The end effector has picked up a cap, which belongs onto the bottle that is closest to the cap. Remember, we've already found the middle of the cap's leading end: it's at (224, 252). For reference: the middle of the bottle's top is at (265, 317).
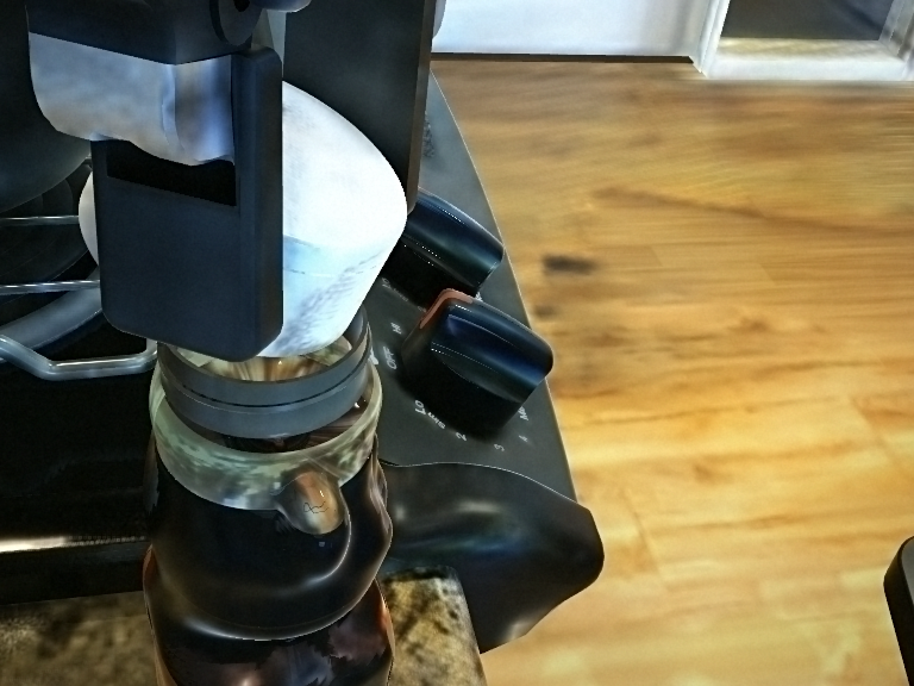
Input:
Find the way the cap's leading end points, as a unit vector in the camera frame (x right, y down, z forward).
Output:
[-0.50, 0.68, 0.54]
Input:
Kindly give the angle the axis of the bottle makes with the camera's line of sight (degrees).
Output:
53
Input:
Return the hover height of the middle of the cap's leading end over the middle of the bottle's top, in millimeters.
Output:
19
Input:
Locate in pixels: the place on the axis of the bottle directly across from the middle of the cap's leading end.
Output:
(264, 216)
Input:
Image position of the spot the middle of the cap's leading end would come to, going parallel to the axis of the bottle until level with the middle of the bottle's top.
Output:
(228, 356)
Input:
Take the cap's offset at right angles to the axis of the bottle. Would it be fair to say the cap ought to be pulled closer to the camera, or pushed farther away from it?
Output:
pushed
